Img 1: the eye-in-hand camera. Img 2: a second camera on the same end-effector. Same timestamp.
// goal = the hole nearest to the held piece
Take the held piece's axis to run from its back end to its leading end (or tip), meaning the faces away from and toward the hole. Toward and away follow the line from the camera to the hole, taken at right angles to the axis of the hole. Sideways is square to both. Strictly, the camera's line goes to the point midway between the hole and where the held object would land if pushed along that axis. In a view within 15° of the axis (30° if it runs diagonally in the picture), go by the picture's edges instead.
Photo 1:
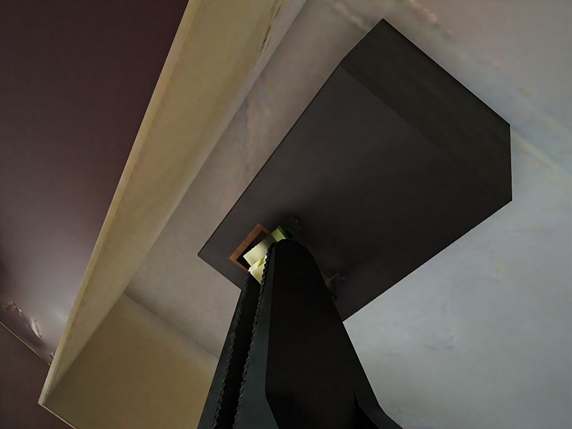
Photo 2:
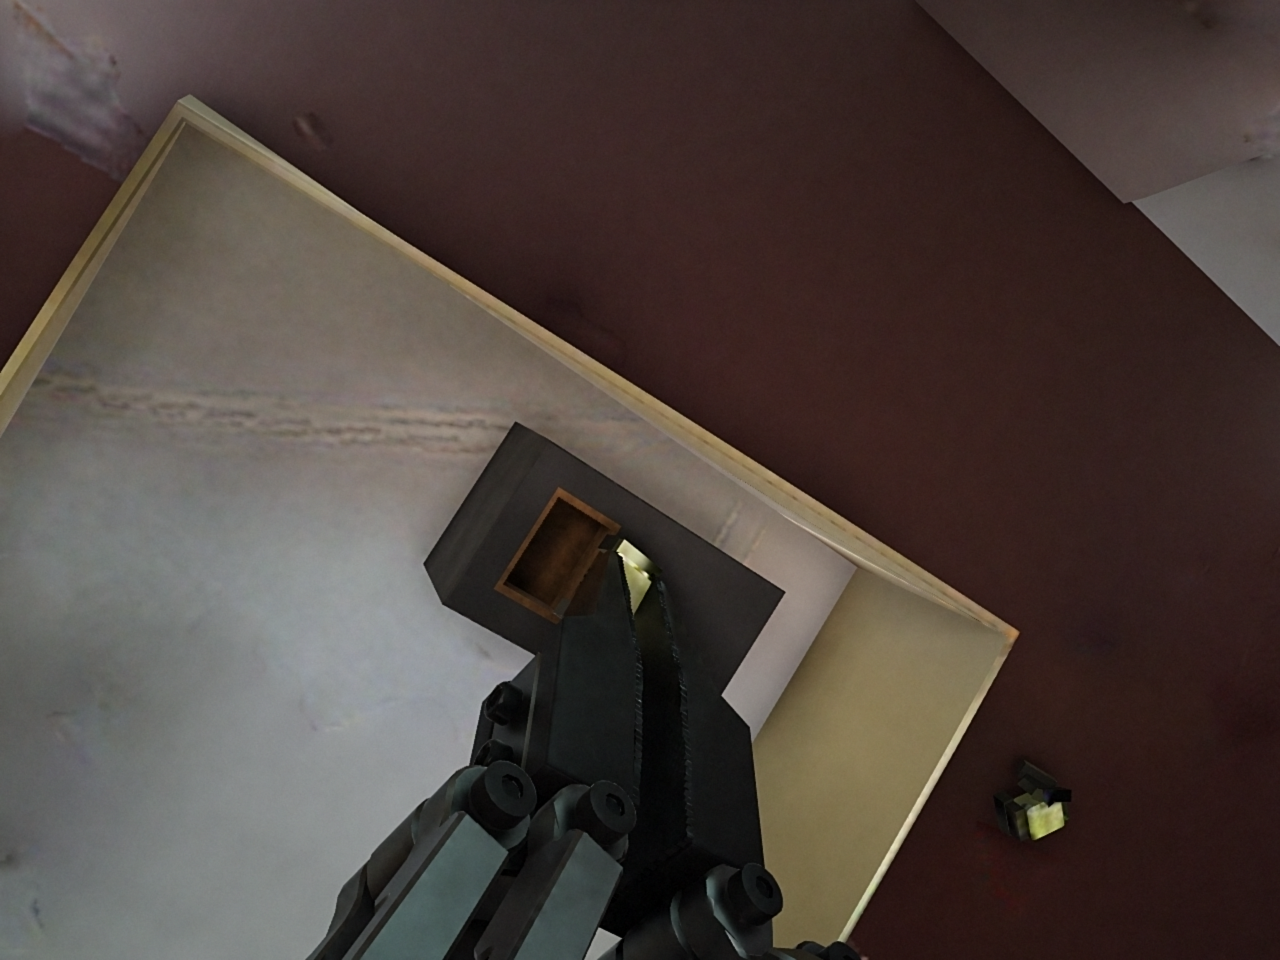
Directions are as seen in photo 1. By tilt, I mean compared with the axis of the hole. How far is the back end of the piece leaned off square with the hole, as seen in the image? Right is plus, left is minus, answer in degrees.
-11°
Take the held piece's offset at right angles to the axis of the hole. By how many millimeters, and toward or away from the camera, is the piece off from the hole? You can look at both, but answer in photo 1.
8 mm toward the camera.
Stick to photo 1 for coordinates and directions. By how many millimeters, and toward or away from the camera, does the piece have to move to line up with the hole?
8 mm away from the camera.
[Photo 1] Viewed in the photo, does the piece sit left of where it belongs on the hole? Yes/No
No
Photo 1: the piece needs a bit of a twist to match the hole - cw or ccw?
ccw
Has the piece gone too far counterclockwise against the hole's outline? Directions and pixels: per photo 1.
No
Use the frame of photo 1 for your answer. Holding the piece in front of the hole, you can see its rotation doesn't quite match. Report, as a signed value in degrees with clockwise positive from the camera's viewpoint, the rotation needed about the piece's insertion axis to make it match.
-7 degrees
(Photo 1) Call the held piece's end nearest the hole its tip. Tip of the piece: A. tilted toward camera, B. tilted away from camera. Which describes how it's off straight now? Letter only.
B
